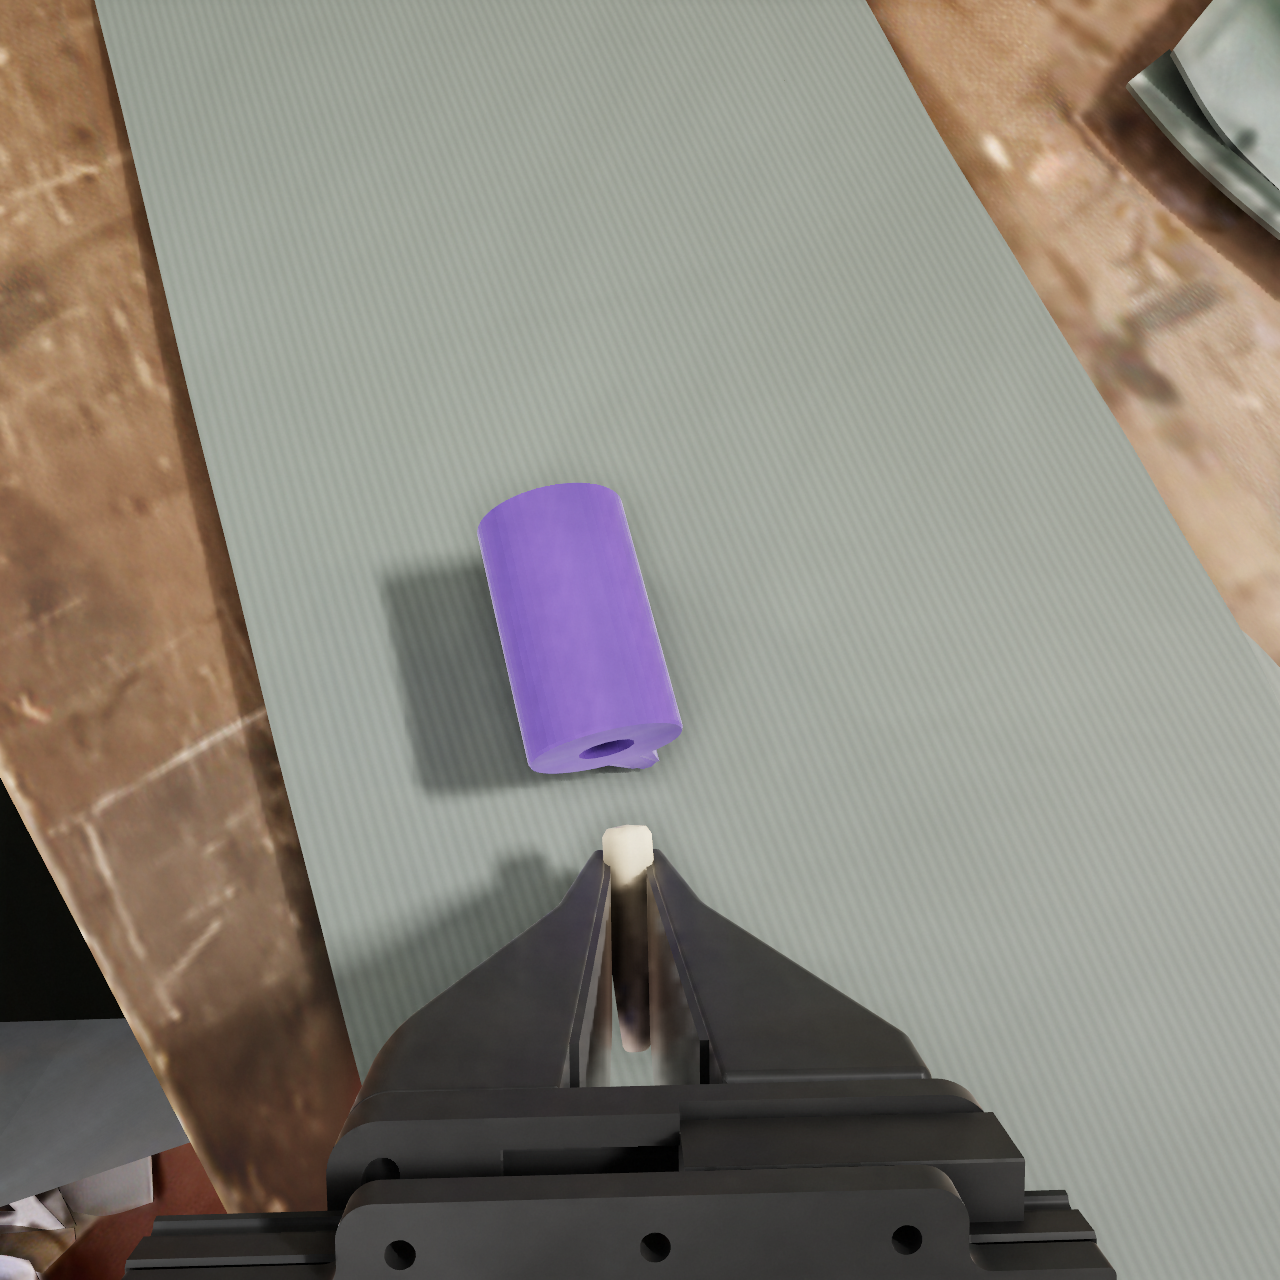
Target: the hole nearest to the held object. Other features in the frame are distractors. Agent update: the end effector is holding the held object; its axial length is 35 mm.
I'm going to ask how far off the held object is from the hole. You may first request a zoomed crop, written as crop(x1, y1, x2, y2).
crop(420, 700, 760, 1040)
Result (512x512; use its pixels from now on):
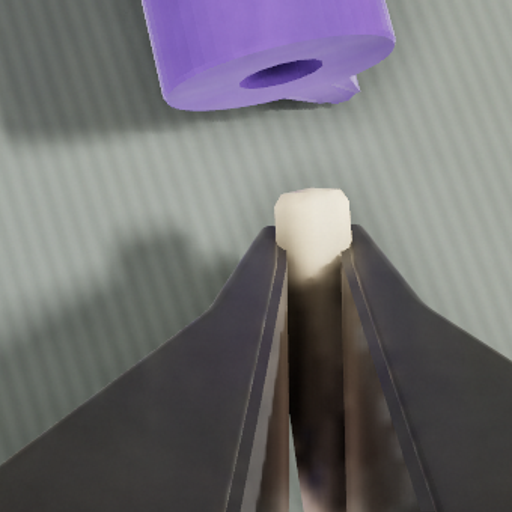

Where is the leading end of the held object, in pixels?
(310, 187)

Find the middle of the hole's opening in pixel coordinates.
(281, 74)

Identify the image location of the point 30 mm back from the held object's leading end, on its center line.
(329, 475)

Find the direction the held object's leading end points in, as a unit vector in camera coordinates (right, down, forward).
[-0.07, -0.97, 0.22]

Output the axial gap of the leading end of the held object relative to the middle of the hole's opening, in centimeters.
1.32 cm

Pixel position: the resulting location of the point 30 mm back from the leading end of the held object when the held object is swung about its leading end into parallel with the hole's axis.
(380, 469)

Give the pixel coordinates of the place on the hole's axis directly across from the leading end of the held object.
(309, 188)

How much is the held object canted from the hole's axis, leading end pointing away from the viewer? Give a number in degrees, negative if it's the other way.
-6

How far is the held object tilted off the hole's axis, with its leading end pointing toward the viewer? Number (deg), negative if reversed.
6

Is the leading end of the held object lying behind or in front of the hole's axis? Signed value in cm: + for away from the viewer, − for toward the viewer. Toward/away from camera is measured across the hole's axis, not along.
-0.05

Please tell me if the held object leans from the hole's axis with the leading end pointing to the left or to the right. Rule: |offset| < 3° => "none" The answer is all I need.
right

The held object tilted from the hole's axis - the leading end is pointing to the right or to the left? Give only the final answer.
right
